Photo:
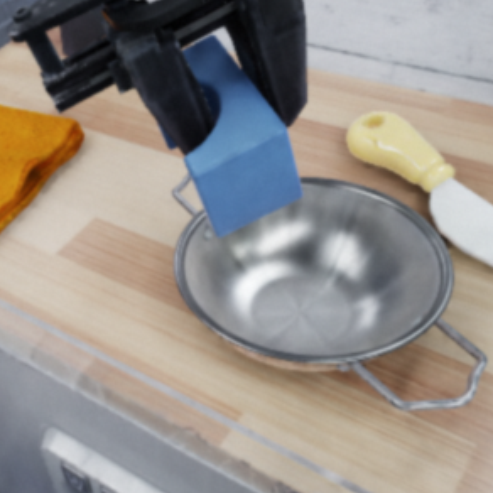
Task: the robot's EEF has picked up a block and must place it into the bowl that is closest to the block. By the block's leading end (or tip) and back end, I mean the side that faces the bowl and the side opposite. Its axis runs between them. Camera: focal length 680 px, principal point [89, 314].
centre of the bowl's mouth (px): [307, 258]
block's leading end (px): [227, 165]
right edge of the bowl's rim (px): [443, 263]
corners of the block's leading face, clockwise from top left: [162, 138], [237, 99], [305, 198], [216, 241]
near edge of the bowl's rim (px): [307, 354]
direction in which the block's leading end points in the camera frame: [0.41, 0.54, 0.74]
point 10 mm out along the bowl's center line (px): [309, 238]
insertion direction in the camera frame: [0.14, 0.68, 0.72]
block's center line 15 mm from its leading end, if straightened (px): [227, 127]
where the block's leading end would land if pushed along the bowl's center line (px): [227, 245]

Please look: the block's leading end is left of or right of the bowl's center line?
left

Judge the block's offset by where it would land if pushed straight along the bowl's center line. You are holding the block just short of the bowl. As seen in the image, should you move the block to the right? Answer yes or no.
Yes

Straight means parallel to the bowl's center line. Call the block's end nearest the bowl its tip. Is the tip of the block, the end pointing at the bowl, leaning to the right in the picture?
Yes

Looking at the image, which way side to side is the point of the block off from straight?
Right

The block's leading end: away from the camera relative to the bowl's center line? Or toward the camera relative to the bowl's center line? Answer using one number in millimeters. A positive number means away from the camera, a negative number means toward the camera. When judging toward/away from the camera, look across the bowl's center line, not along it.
6.1

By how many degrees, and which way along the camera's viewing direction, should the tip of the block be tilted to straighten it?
10° toward the camera

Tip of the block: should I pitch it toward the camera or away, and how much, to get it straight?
Toward, 10°
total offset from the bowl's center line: 29.8 mm
